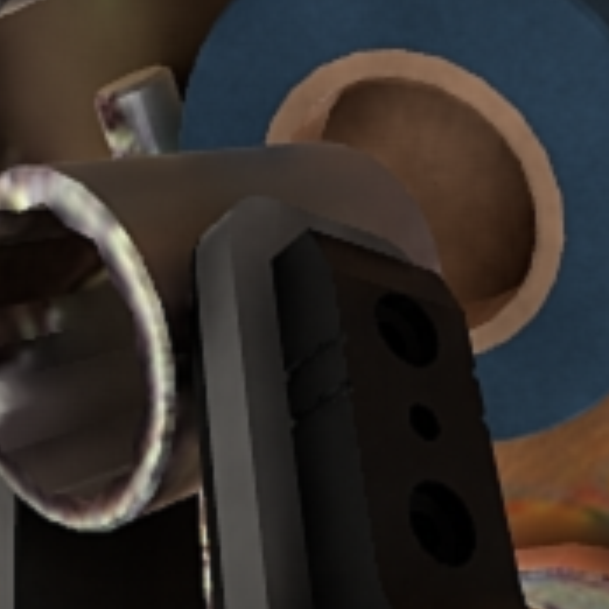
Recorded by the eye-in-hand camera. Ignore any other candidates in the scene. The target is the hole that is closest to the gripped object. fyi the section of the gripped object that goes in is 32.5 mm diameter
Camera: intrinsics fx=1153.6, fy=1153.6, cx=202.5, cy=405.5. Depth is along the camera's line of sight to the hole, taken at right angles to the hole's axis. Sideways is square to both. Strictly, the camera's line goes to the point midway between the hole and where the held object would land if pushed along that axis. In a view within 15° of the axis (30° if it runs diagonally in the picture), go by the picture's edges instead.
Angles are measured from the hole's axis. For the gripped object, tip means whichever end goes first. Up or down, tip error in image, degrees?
Down 18°
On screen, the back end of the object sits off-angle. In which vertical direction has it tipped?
Up
